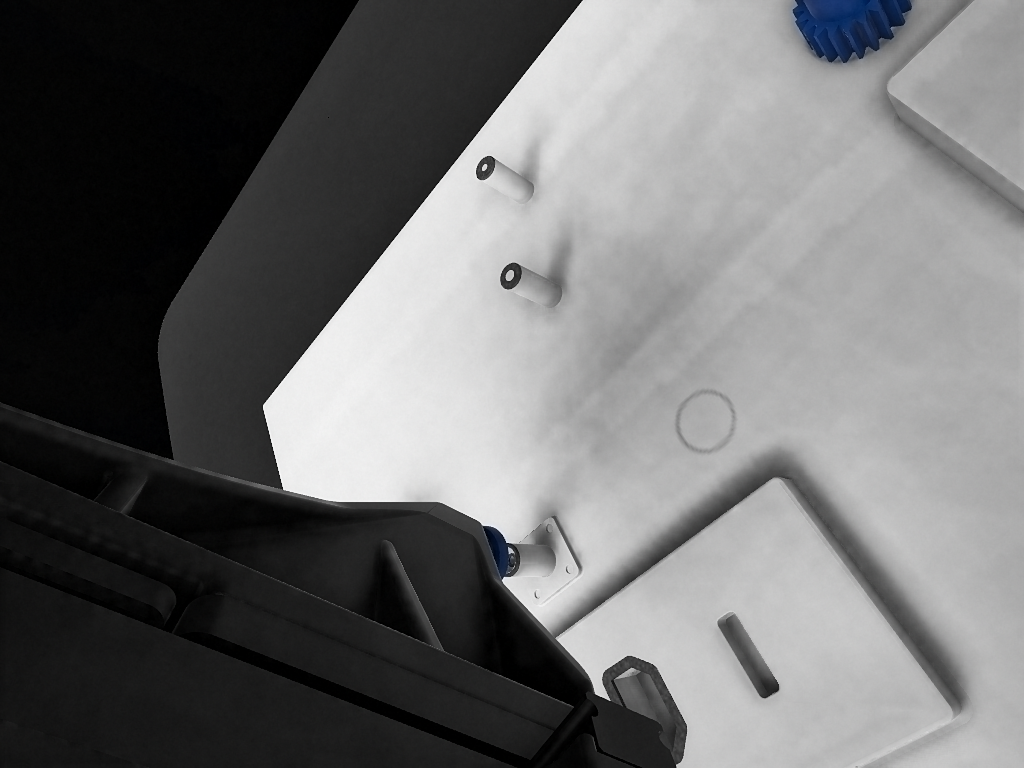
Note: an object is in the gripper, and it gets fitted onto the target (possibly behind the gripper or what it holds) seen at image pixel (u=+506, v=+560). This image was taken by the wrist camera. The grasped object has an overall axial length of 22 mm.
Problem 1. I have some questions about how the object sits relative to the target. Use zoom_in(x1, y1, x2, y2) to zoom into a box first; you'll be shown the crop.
zoom_in(420, 480, 560, 620)
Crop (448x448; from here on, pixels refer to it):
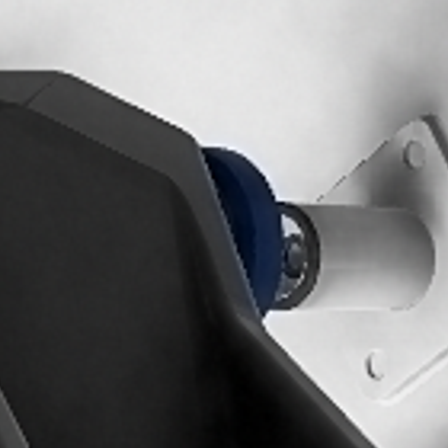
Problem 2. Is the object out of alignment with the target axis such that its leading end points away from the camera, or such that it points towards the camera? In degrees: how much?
0°
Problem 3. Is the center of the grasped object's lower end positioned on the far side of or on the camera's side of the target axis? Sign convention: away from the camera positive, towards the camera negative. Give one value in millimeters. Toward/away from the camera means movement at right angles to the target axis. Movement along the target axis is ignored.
-5
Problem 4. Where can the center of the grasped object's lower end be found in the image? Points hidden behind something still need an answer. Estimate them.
[214, 248]
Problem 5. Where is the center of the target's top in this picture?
[275, 256]
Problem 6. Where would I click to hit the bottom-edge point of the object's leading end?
[210, 352]
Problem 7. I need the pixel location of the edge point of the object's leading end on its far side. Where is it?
[144, 247]
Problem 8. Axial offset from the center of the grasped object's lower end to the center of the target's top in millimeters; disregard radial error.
12 mm
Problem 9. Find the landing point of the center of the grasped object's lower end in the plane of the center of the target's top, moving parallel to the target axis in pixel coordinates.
[319, 251]
